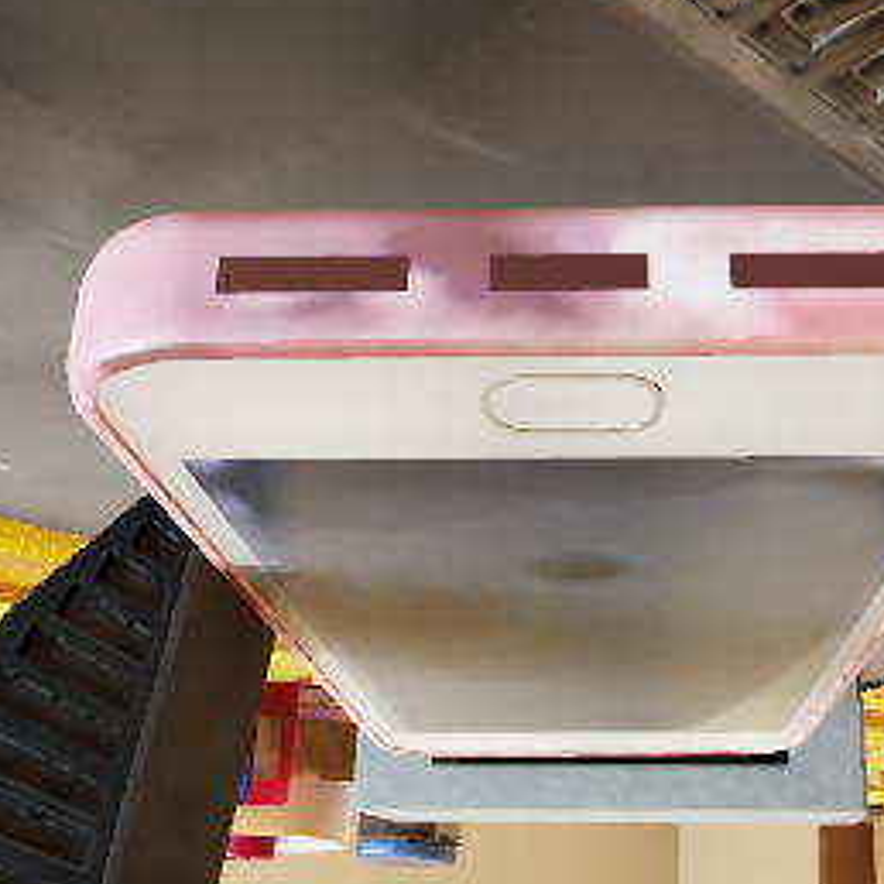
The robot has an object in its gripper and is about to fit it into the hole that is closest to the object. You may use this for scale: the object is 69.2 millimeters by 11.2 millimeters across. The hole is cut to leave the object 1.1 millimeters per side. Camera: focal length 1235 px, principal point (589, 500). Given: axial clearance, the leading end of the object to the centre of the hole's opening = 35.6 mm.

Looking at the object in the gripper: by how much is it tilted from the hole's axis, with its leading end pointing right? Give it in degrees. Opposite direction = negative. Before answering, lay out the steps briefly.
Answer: Leading end at (589, 724)
50 mm back along its center line: (586, 646)
If it were straight, that would be at (541, 668)
The difference has a component of 44.0 px right
At about 7.62 px/mm, that's 44.0 / 7.62 = 5.8 mm
Its tail end leans asin(5.8 / 50) = 7° that way, so its leading end points left
=> -7
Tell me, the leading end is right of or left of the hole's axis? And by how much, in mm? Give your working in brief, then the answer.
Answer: Leading end at (589, 724), hole at (608, 730)
Gap along the axis ≈ 35.6 mm
Pushed straight in, it lands at (612, 751)
Its miss has a component of 4.0 px right
Scale that way ≈ 5.09 px/mm
Offset = 4.0 / 5.09 = 0.8 mm
=> right, 0.8 mm
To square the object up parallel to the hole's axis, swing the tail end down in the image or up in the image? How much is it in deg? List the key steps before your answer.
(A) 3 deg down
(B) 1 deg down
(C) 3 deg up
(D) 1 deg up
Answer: Leading end at (589, 724)
50 mm back along its center line: (586, 646)
If it were straight, that would be at (541, 668)
The difference has a component of 21.5 px up in the image
At about 7.6 px/mm, that's 21.5 / 7.6 = 2.8 mm
Its tail end leans asin(2.8 / 50) = 3° that way, so its leading end points down in the image
=> A
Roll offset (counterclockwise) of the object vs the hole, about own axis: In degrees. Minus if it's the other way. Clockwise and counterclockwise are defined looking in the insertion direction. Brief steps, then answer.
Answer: Across its leading end, its midline runs from (417, 725) to (762, 724)
Matched to the hole, that would run from (417, 722) to (762, 727)
So it's rolled about 1° counterclockwise
=> 1
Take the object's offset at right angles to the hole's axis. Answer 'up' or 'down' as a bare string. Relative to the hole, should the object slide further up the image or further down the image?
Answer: up
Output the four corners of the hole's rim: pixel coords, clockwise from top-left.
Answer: (432, 697), (791, 695), (794, 765), (428, 765)
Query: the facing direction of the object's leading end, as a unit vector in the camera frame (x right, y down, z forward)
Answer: [0.01, 0.37, 0.93]
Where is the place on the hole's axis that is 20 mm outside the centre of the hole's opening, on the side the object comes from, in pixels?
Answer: (596, 714)
